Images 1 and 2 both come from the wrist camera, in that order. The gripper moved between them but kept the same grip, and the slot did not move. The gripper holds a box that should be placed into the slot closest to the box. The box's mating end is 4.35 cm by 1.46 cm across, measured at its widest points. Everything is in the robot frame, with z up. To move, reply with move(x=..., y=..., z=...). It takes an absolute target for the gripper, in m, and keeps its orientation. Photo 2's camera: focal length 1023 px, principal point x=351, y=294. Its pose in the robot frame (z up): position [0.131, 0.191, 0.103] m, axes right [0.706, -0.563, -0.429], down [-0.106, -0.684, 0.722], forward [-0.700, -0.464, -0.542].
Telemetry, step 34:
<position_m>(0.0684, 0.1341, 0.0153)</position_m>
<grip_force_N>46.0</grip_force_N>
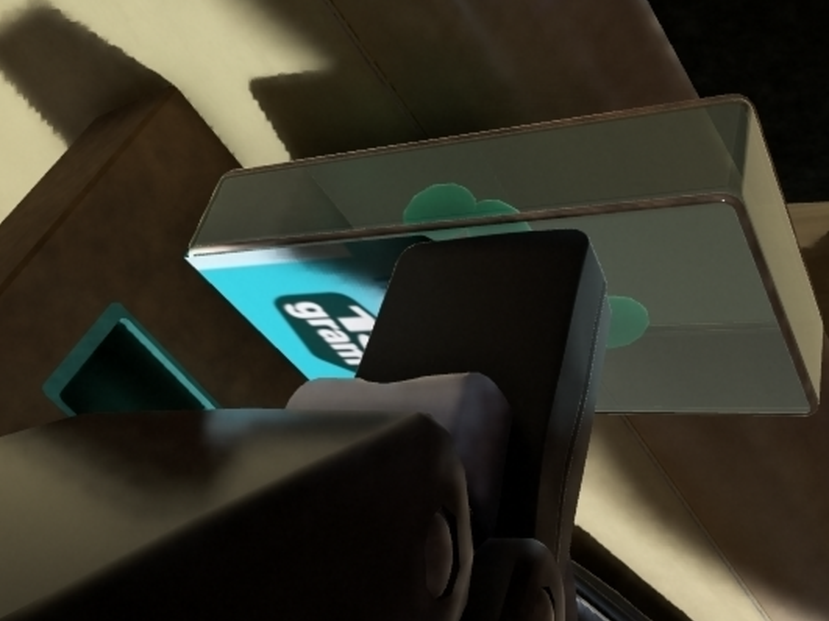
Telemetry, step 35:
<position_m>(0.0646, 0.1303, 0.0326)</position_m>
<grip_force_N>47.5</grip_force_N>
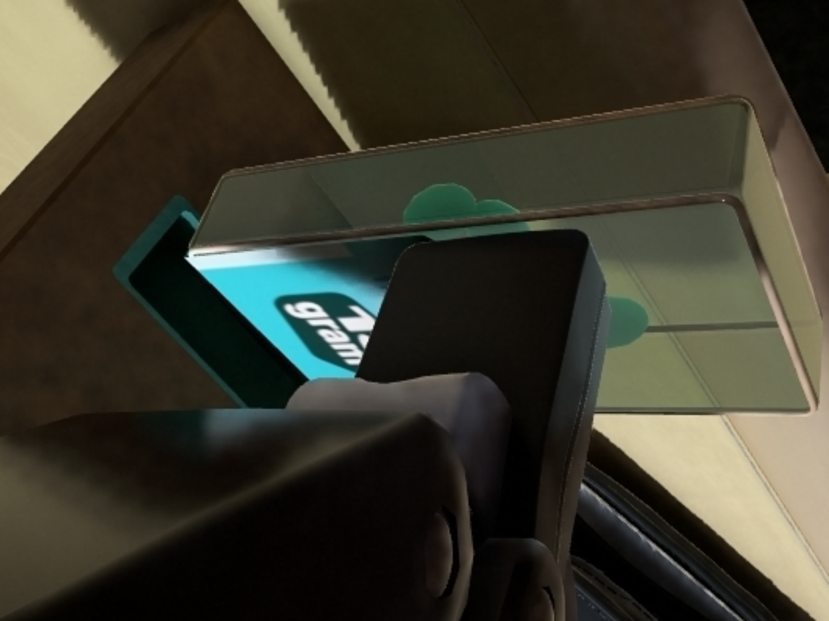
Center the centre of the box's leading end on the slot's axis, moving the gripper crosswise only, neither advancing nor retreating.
move(x=0.0646, y=0.1264, z=0.0372)
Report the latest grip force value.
47.5 N
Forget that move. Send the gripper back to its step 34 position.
move(x=0.0684, y=0.1341, z=0.0153)
